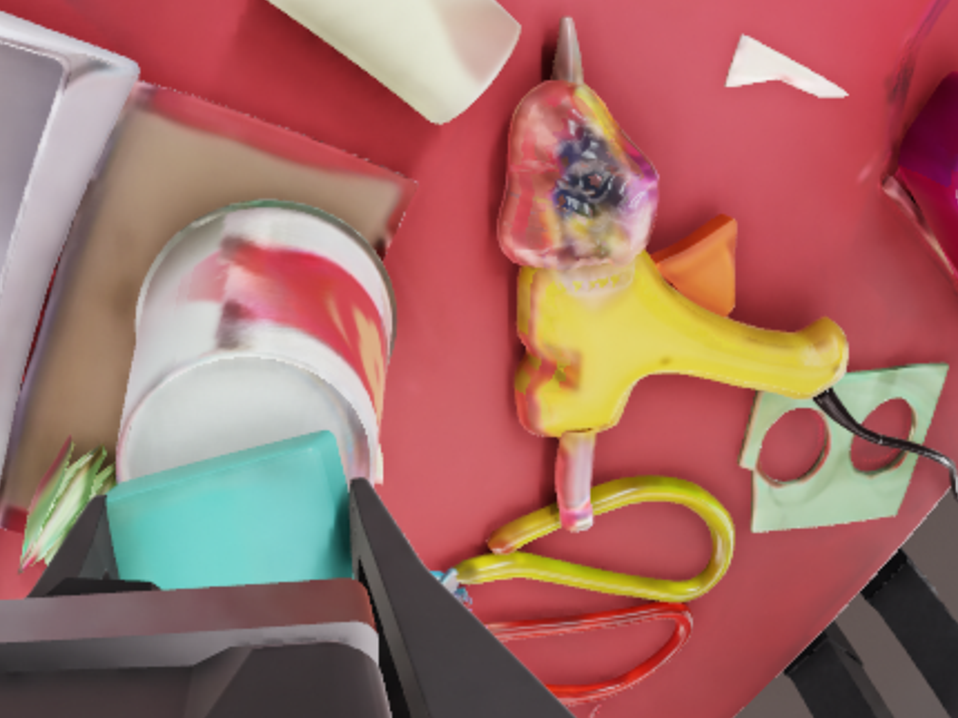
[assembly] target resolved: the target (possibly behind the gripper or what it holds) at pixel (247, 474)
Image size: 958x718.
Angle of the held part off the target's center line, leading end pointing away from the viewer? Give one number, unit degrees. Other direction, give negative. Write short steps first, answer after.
If it were straight, the held part would be seen about 38° from end-on
It's seen about 31° from end-on
Its rear end leans 38 - 31 = 7° toward the viewer, so its leading end points away from the viewer
Final answer: +7
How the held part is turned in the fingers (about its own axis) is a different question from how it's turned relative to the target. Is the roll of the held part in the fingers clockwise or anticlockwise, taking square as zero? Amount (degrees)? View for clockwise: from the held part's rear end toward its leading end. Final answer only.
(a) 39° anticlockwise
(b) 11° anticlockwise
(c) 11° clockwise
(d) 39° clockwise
b
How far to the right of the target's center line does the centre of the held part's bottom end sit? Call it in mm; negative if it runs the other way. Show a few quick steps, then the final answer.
Leading end at [246, 540], target at [247, 474]
Gap along the axis ≈ 2.8 mm
Pushed straight in, it lands at [246, 531]
Its miss has a component of 2.0 px to the left
Scale that way ≈ 4.86 px/mm
Offset = 2.0 / 4.86 = 0.4 mm
Final answer: -0.4
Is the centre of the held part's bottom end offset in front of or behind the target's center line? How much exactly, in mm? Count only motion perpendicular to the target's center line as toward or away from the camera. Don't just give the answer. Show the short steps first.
Leading end at [246, 540], target at [247, 474]
Gap along the axis ≈ 2.8 mm
Pushed straight in, it lands at [246, 531]
Its miss has a component of 57.4 px away from the viewer
Scale that way ≈ 3.98 px/mm
Offset = 57.4 / 3.98 = 14.4 mm
Final answer: Behind, 14.4 mm
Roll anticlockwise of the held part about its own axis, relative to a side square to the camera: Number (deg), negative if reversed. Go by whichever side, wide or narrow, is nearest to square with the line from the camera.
+17
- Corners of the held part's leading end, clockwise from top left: [108, 483], [333, 425], [373, 591], [172, 637]
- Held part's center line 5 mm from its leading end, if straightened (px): [246, 555]
